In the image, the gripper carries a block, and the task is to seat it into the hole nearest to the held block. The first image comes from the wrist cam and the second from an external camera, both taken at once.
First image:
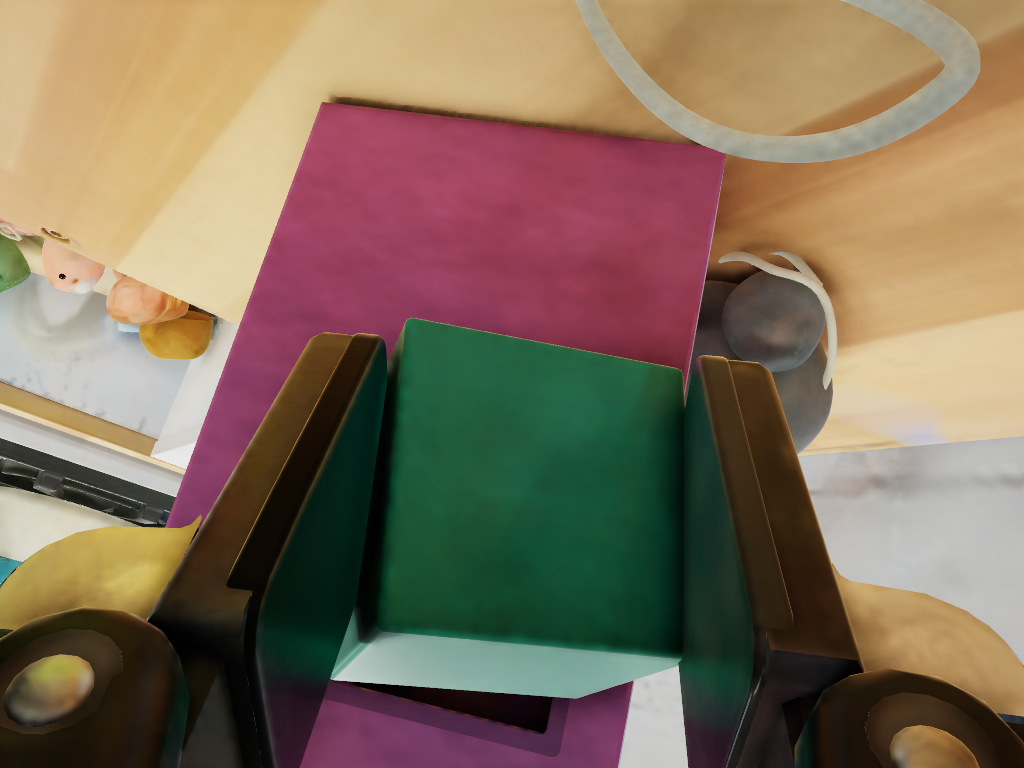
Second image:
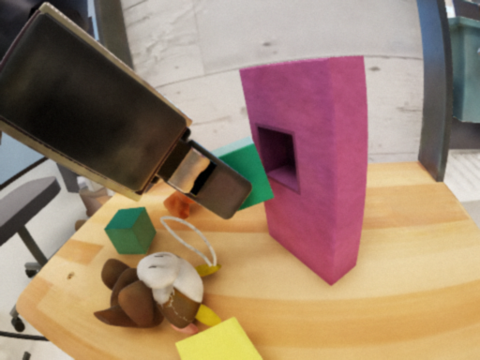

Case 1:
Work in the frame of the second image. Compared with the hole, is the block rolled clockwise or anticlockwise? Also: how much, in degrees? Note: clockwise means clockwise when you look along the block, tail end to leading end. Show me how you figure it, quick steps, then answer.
Across its leading end, its midline runs from (251, 138) to (270, 188)
Matched to the hole, that would run from (252, 139) to (269, 186)
So it's rolled about 11° anticlockwise
Answer: 11° anticlockwise
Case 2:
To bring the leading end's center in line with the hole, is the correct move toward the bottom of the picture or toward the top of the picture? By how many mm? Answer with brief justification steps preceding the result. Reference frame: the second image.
Leading end at (261, 164), hole at (277, 157)
Gap along the axis ≈ 8.9 mm
Pushed straight in, it lands at (274, 158)
Its miss has a component of 0.5 px toward the bottom of the picture
Scale that way ≈ 1.85 px/mm
Offset = 0.5 / 1.85 = 0.3 mm
Answer: 0.3 mm up
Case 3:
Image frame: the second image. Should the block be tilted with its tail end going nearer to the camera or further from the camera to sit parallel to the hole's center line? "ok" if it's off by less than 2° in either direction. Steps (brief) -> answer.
If it were straight, the block would be seen about 63° from end-on
It's seen about 89° from end-on
Its tail end leans 89 - 63 = 26° further from the camera, so its leading end points nearer to the camera
Answer: nearer
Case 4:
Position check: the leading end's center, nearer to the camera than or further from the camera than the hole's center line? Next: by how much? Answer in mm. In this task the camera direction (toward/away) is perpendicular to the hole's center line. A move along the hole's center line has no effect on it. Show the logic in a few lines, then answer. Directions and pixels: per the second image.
The second image: leading end at (261, 164), hole at (277, 157)
The first image: leading end at (464, 561), hole at (455, 582)
Let g be the gap along the axis, d the offset away from the second image's camera, and s the offset downward in the second image
s ≈ 0.3 mm
In the second image it looks 9.1 mm out along the axis: 0.86 g + 0.52 d = 9.1
In the first image it looks -2.5 mm across the axis (down is positive): -0.81 d - 0.58 s = -2.5
Solving: g = 8.8 mm, d = 2.9 mm
Answer: 2.9 mm further
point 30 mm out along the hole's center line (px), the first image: (398, 531)
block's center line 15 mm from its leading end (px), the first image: (503, 525)
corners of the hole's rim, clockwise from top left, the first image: (376, 449), (595, 491), (545, 735), (309, 676)
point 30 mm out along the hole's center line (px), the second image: (227, 177)
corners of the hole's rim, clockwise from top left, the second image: (257, 126), (292, 134), (298, 191), (265, 174)
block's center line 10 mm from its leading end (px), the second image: (243, 170)
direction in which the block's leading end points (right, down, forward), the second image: [0.93, -0.36, -0.09]
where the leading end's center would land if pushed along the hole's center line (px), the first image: (476, 574)
